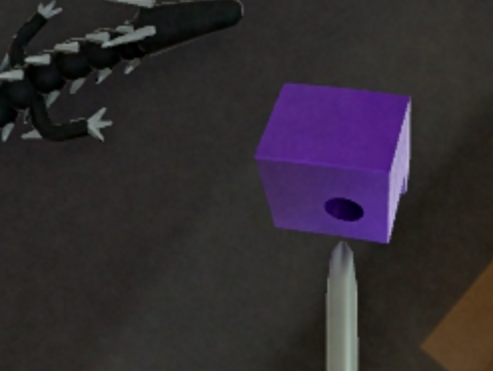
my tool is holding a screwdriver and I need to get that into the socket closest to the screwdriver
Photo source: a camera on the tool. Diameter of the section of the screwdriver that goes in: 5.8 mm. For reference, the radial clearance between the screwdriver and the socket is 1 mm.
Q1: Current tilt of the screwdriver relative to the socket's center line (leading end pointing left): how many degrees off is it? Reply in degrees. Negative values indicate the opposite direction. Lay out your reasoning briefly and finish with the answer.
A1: Leading end at (342, 242)
20 mm back along its center line: (342, 333)
If it were straight, that would be at (319, 330)
The difference has a component of 23.0 px right
At about 5.28 px/mm, that's 23.0 / 5.28 = 4.4 mm
Its rear end leans asin(4.4 / 20) = 13° that way, so its leading end points left
Final answer: 13

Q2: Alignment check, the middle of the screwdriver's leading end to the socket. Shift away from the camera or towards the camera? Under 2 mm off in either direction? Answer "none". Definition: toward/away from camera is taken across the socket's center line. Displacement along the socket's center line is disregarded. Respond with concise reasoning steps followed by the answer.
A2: Leading end at (342, 242), socket at (343, 209)
Gap along the axis ≈ 2.2 mm
Pushed straight in, it lands at (344, 233)
Its miss has a component of 22.5 px away from the camera
Scale that way ≈ 2.64 px/mm
Offset = 22.5 / 2.64 = 8.5 mm
Final answer: Towards

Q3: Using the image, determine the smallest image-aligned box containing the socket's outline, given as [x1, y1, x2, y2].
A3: [323, 197, 364, 221]

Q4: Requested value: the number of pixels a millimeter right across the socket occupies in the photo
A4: 5.3
